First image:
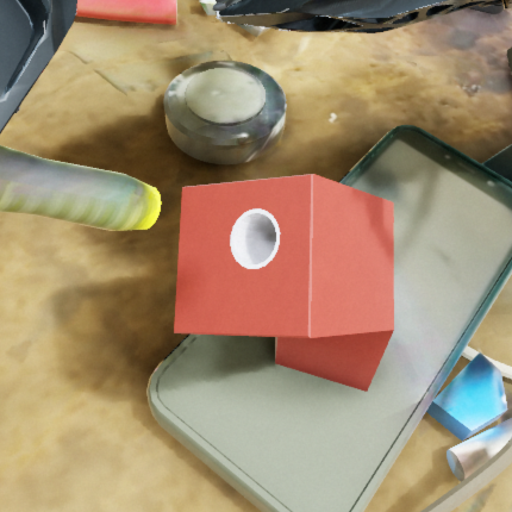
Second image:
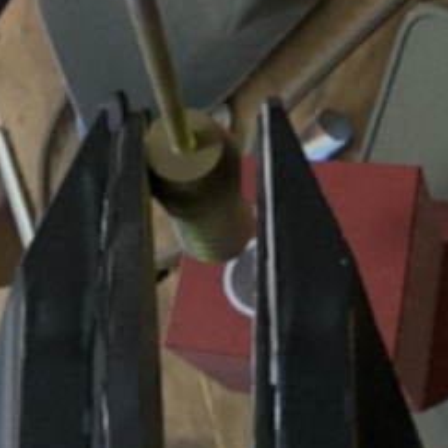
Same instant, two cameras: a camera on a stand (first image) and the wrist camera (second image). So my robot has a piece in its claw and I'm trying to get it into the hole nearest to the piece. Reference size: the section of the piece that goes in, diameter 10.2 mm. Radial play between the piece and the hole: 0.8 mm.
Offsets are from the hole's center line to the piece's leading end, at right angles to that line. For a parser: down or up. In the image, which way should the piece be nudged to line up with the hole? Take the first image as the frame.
down
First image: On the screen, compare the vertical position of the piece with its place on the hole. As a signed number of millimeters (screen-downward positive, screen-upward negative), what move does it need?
+2.6 mm
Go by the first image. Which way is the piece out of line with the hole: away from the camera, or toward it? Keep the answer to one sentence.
It is out of line away from the camera.
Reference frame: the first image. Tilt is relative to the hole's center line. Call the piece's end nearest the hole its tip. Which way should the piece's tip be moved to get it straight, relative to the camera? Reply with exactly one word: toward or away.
away
